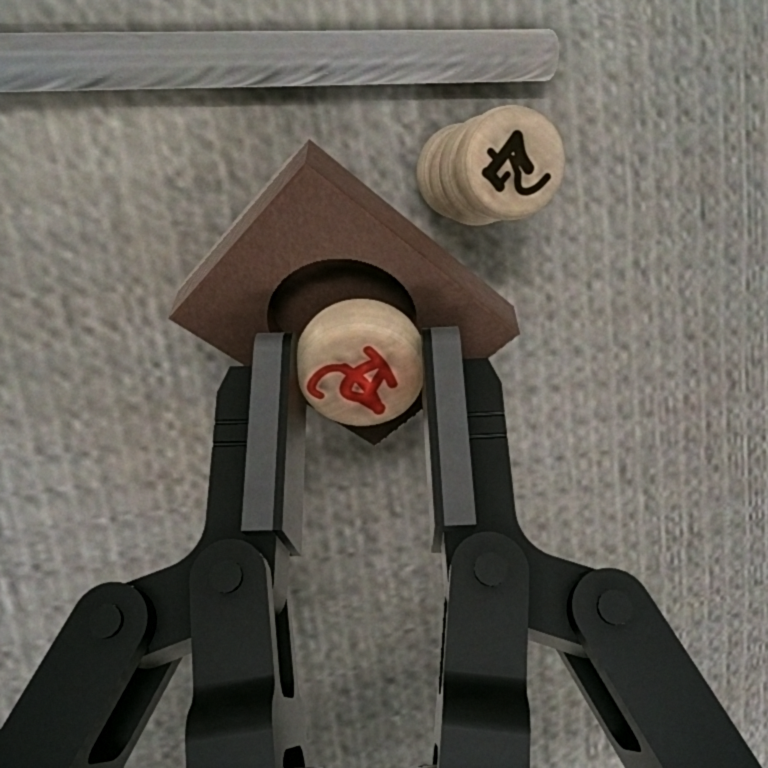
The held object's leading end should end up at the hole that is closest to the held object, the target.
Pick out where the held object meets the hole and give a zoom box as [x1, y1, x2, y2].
[230, 210, 530, 510]
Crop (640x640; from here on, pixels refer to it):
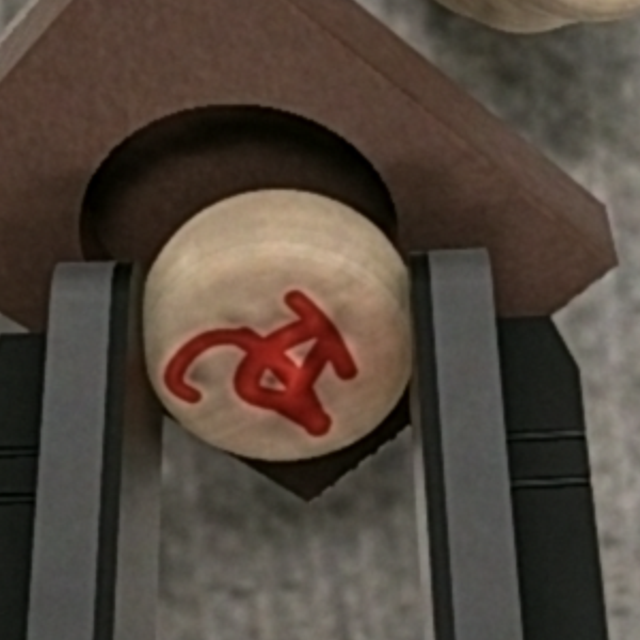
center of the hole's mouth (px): [239, 240]
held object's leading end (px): [281, 293]
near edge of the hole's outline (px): [245, 104]
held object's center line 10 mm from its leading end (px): [278, 356]
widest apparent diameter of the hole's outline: 320 px
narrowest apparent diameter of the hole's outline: 255 px
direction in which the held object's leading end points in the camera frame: [0.00, -0.60, 0.80]
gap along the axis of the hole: 5.7 mm
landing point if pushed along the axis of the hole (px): [282, 255]
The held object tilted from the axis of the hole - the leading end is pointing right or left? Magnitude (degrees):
0°
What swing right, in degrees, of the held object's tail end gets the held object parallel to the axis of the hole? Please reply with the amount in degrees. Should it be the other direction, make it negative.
0
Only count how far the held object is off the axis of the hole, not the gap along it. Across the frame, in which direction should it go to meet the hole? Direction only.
left
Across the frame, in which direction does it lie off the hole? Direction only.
right
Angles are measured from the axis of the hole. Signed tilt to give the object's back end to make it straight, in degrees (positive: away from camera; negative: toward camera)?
+5°
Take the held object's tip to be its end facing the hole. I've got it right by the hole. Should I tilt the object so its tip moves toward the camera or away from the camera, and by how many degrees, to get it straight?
Tip toward the camera, 5°
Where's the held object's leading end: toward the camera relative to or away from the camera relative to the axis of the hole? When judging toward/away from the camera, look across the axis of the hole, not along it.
away
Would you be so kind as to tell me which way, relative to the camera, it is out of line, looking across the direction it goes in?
Away from the camera
